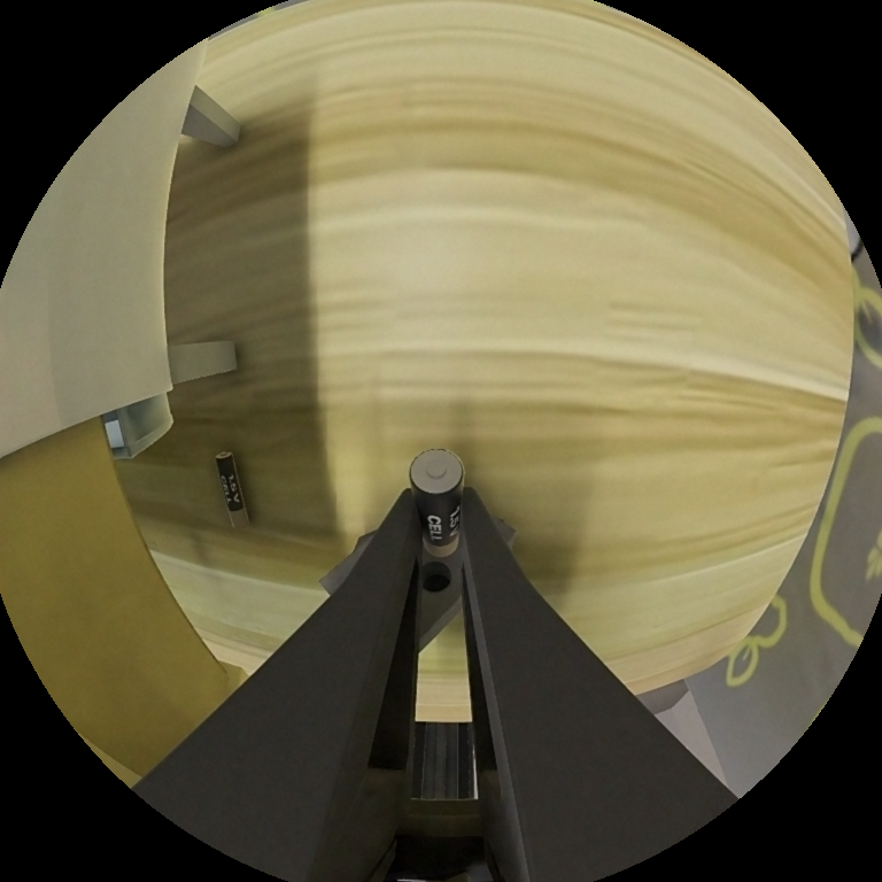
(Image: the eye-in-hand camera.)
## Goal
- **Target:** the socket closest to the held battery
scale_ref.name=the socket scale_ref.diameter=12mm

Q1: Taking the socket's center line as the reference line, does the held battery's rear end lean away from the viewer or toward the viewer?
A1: Toward
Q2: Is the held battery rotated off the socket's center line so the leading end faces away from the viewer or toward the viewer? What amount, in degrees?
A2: 11° away
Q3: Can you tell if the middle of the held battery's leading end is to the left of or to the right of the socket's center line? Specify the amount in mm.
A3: 4 mm right
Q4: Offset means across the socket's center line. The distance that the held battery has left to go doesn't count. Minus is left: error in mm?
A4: 4 mm
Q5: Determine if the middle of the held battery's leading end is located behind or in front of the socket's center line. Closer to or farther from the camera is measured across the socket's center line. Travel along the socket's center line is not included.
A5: Behind
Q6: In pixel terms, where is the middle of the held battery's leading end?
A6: (440, 541)
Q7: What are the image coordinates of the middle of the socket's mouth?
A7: (434, 576)
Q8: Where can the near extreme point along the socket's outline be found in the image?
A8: (437, 592)
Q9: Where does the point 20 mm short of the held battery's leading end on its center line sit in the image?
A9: (439, 517)
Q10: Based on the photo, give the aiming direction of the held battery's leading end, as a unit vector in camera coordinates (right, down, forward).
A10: [0.02, 0.58, 0.82]
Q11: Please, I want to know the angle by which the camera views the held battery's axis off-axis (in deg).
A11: 17
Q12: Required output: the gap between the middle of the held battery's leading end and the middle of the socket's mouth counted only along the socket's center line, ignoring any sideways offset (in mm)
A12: 20
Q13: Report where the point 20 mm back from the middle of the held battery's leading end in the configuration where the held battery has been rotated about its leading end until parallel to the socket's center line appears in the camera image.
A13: (436, 504)
